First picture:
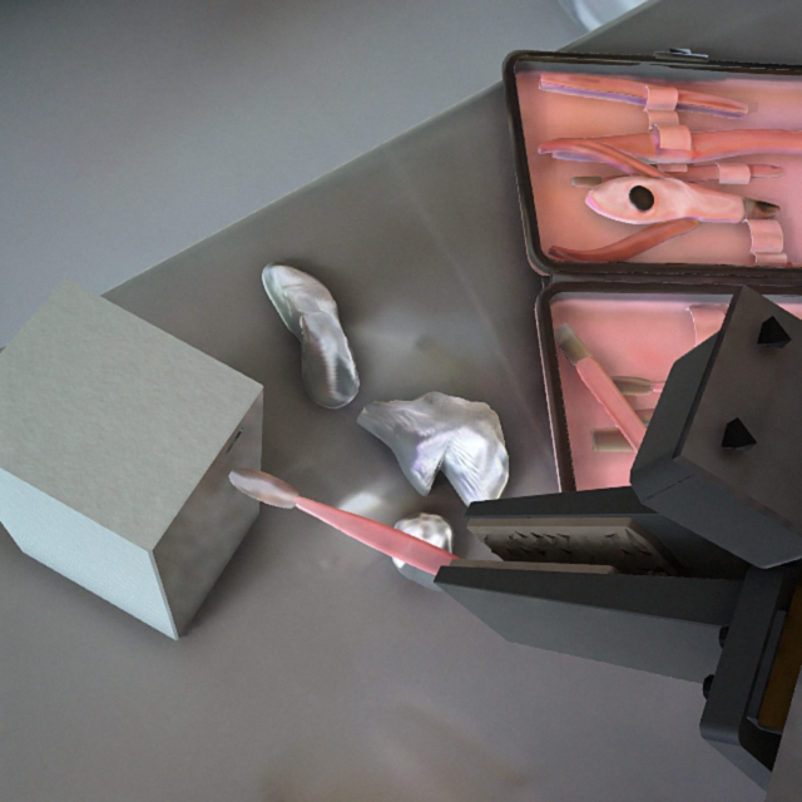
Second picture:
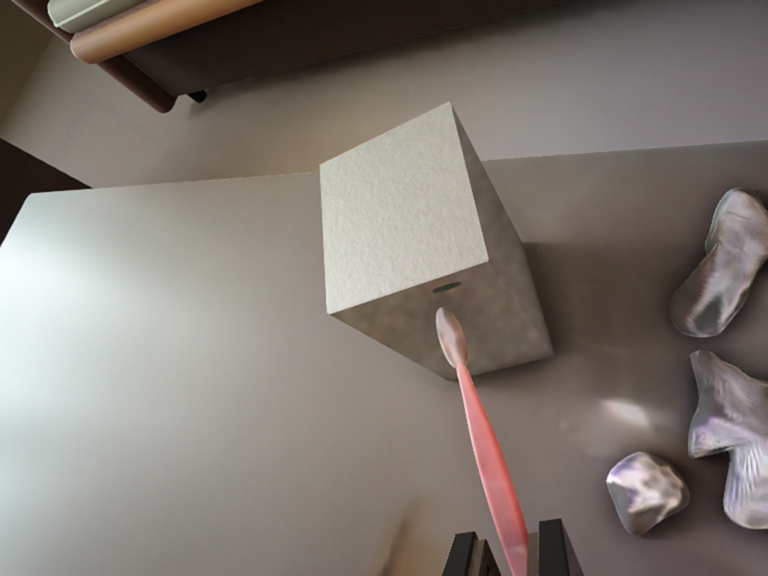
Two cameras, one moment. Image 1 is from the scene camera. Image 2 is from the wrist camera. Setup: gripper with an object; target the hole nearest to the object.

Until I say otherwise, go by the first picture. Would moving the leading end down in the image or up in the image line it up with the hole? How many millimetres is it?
6.5 mm up
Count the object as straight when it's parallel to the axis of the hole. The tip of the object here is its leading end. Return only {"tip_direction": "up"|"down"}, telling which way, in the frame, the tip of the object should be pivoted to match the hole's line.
{"tip_direction": "up"}
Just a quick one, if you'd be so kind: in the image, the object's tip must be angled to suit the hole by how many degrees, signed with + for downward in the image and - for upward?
-6°
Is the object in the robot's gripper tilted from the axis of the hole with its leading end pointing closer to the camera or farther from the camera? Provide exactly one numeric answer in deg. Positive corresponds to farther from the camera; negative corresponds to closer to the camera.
-3
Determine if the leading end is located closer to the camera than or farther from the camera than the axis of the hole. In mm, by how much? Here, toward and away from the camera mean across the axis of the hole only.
5.4 mm farther
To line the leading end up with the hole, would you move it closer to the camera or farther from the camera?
closer
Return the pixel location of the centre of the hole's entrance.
[233, 441]
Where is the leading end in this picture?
[230, 473]
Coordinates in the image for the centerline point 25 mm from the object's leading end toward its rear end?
[332, 515]
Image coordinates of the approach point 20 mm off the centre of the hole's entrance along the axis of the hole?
[312, 485]
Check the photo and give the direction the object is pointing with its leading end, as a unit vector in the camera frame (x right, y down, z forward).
[-0.92, -0.38, 0.01]
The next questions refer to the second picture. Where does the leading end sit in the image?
[441, 308]
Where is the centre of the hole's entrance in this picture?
[446, 287]
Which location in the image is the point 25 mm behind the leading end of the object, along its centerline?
[471, 400]
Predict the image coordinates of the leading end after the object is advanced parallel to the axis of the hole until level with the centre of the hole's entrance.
[440, 302]
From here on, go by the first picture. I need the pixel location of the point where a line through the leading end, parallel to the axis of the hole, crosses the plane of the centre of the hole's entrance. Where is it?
[223, 469]
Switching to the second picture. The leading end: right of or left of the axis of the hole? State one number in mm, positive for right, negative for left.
-2.1
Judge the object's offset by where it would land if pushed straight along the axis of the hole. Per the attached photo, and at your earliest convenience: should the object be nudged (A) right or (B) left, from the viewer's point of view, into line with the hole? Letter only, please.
A
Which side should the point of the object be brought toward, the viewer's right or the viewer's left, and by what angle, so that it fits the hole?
The viewer's right, 7°
